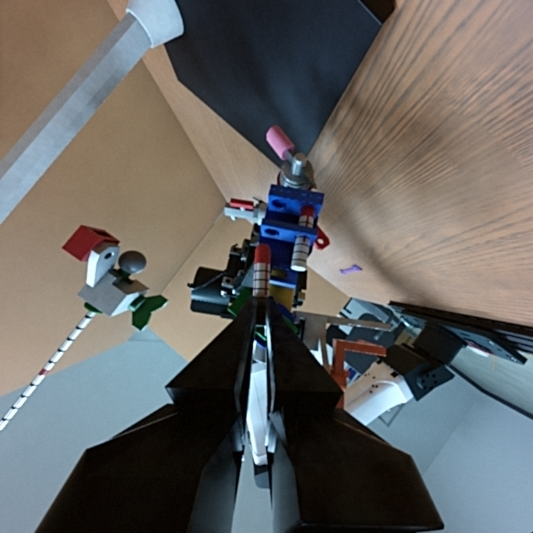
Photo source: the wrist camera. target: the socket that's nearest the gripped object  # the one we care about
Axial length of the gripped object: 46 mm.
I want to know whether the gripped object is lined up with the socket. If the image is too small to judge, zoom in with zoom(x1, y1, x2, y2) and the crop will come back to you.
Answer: zoom(210, 200, 320, 310)
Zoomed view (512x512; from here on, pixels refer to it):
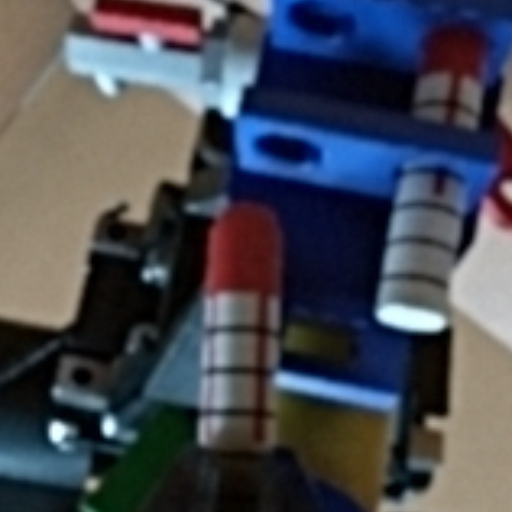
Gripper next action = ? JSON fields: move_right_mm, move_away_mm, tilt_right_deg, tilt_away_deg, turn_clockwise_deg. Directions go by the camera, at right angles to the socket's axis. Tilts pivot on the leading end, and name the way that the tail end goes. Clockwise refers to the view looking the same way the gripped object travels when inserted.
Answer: {"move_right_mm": 3.8, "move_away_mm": 5.8, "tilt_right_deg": -10, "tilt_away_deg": 0, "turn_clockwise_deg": 0}
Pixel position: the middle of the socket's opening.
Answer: (289, 151)
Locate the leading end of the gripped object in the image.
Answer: (246, 211)
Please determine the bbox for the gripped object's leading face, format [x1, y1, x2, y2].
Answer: [216, 201, 276, 220]
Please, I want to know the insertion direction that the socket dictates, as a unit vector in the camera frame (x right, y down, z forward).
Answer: [0.21, -0.95, 0.22]
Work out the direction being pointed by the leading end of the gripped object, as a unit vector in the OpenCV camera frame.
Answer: [0.03, -0.98, 0.21]
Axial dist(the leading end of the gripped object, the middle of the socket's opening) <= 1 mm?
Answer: no
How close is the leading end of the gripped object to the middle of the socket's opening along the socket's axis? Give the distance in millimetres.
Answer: 12 mm
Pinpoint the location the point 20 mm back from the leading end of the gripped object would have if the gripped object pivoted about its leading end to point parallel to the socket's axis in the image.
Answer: (212, 360)
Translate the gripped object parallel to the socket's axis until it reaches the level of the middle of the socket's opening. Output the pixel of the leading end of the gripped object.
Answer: (265, 127)
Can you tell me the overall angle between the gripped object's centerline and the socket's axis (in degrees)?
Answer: 10 degrees
